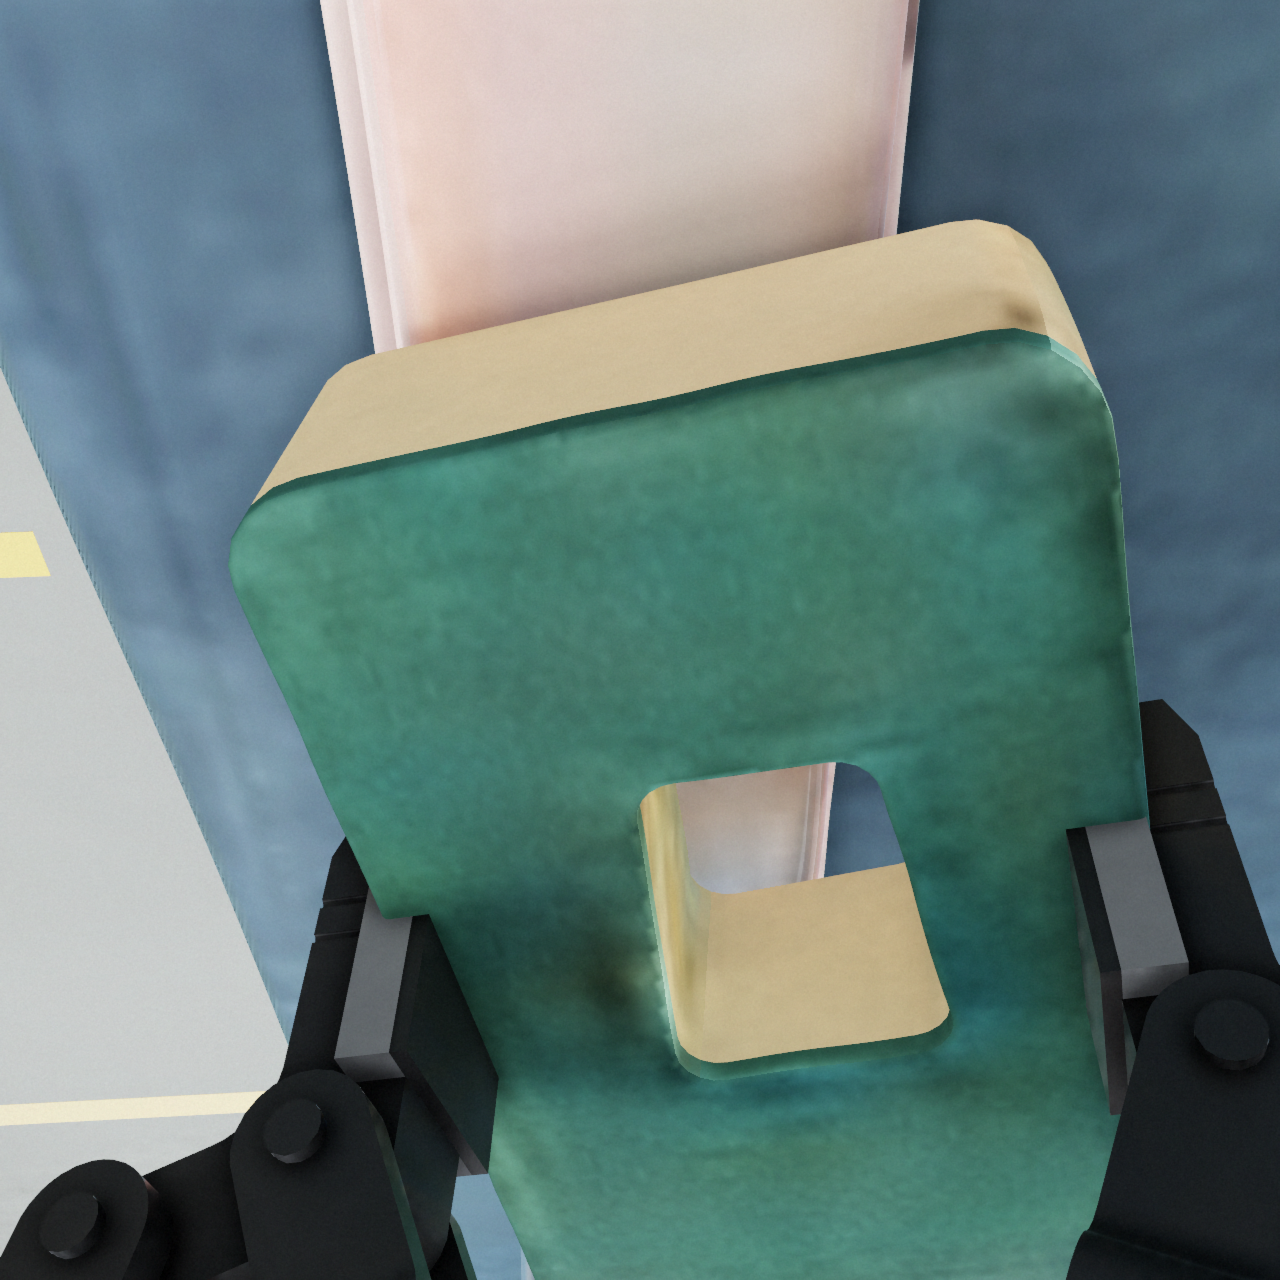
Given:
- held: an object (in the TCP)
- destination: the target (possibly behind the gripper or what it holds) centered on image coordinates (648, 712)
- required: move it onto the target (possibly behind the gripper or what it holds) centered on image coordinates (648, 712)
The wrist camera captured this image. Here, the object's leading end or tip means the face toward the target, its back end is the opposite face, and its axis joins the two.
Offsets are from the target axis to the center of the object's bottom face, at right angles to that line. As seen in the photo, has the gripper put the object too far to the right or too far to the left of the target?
It has put it too far to the right.

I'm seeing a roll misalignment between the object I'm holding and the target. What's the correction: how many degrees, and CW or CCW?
13.7° CW

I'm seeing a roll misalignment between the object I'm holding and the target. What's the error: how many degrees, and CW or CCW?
13.7° CCW

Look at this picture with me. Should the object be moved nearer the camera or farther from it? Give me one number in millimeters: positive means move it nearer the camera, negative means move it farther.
-3.6 mm

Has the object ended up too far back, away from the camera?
No

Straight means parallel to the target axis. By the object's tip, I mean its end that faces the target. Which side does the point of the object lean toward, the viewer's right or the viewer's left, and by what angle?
The viewer's right, 6.4°

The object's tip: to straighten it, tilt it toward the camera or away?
Toward, by 10.2°.

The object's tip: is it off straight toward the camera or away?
Away, by 10.2°.
